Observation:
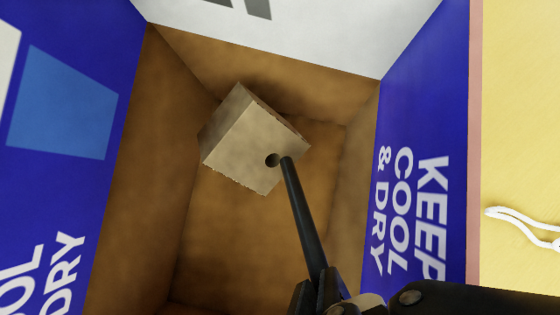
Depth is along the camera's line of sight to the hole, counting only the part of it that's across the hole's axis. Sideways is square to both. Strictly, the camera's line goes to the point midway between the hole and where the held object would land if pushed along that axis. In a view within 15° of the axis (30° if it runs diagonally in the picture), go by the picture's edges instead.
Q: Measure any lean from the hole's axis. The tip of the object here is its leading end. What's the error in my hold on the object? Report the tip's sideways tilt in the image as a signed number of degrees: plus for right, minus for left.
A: 11.2°
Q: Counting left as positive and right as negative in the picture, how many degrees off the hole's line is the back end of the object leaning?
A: 11.2°
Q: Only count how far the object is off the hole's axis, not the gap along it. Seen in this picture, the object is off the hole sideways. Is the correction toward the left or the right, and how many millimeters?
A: Toward the left, 8.1 mm
